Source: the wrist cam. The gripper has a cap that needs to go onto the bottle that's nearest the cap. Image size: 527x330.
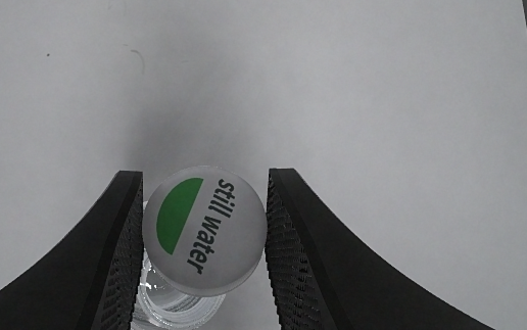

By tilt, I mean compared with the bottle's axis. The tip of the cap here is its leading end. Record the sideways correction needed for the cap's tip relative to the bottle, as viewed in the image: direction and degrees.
Left, 9.0°
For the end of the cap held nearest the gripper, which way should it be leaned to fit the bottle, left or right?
right
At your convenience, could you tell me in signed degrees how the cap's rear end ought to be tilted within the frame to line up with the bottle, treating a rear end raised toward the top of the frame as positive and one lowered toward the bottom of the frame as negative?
-15.8°
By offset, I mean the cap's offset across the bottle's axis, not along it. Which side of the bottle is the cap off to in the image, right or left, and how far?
Right, 3.6 mm
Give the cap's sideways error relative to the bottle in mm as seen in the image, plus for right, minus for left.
+3.6 mm
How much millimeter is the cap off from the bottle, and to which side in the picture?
3.6 mm to the right
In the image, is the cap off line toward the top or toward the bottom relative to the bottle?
Toward the top
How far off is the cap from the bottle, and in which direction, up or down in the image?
14.2 mm up
